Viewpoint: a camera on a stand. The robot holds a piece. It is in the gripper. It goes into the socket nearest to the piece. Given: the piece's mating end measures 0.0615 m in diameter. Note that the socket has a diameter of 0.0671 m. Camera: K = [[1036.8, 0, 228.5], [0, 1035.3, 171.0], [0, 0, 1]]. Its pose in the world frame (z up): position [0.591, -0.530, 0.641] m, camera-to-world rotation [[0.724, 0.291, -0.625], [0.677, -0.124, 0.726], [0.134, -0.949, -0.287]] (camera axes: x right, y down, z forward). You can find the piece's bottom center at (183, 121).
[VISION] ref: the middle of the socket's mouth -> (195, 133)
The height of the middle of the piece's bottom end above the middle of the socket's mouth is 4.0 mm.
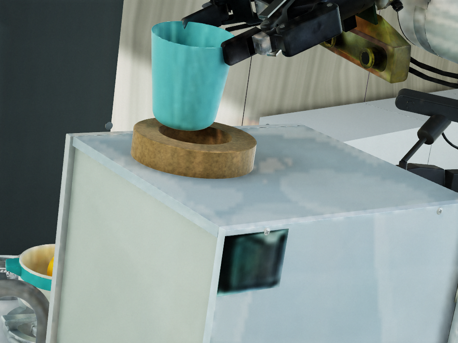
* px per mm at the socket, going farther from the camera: 0.3
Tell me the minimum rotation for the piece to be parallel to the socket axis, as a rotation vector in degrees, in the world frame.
[-5, -5, 0]
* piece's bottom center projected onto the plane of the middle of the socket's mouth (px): (182, 126)
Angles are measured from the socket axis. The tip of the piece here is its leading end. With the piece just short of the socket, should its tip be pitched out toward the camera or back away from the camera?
Out toward the camera
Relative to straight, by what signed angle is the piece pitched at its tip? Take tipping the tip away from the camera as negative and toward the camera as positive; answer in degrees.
-7.2°
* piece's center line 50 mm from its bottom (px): (189, 70)
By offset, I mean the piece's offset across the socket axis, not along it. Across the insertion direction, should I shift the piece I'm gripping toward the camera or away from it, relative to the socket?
I should shift it toward the camera.
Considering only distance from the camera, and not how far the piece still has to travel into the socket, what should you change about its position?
Move it closer to the camera
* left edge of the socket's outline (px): (158, 128)
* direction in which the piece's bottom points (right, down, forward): [-0.13, 0.90, 0.40]
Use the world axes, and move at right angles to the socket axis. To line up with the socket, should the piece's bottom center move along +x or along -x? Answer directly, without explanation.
+x
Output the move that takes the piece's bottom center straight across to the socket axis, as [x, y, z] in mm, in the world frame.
[23.2, -6.4, 0.0]
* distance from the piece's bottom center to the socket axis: 24.1 mm
